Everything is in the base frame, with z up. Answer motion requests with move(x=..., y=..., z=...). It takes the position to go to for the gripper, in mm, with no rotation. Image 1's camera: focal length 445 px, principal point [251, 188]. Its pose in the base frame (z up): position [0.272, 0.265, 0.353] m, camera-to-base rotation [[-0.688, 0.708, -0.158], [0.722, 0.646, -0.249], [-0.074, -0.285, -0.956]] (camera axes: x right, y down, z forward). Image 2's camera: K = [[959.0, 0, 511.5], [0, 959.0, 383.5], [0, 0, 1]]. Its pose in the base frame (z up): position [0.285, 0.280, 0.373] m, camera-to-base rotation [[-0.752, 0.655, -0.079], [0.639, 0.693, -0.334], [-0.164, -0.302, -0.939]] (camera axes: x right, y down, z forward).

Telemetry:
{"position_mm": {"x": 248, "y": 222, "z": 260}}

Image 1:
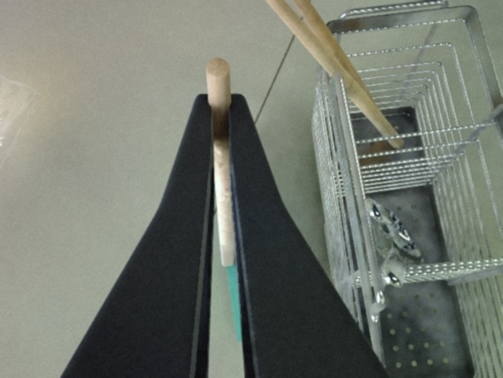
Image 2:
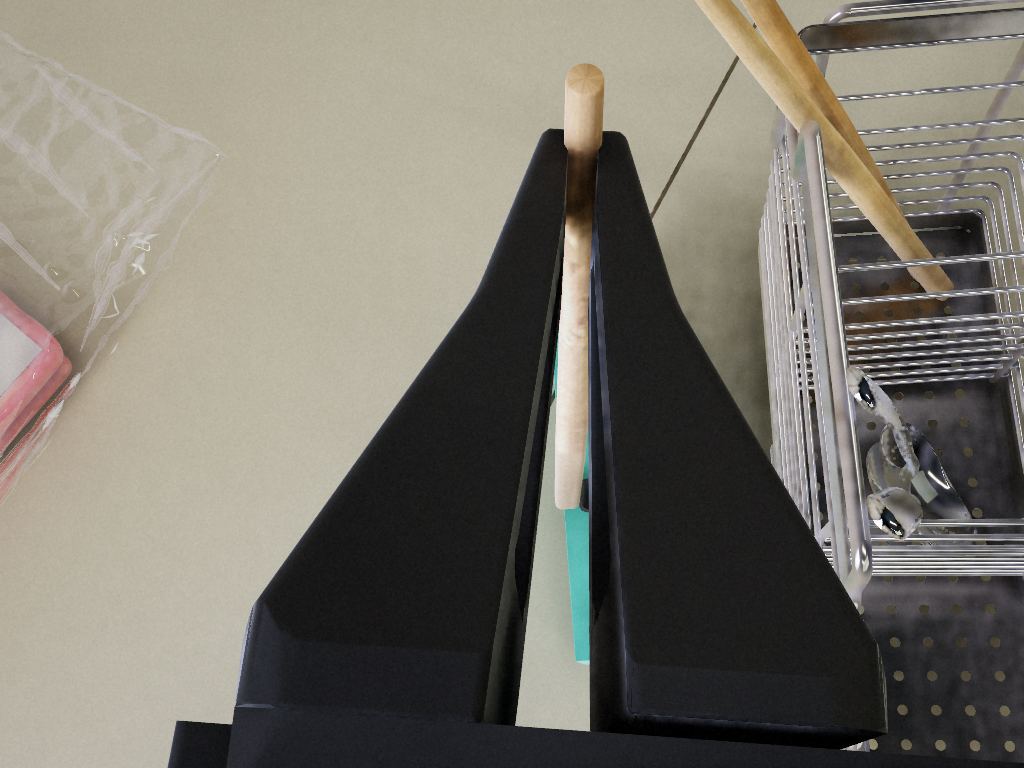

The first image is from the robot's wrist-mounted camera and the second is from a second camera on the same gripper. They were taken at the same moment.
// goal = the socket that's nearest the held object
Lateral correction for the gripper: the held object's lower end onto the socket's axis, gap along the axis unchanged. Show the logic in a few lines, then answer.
Now at {"x": 248, "y": 222, "z": 260}
Move by {"x": -8, "y": 5, "z": 0}
x: 248 - 8 = 240
y: 222 + 5 = 227
z: 260 + 0 = 260
Final answer: move(x=240, y=227, z=260)
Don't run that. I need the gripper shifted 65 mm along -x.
move(x=183, y=222, z=260)
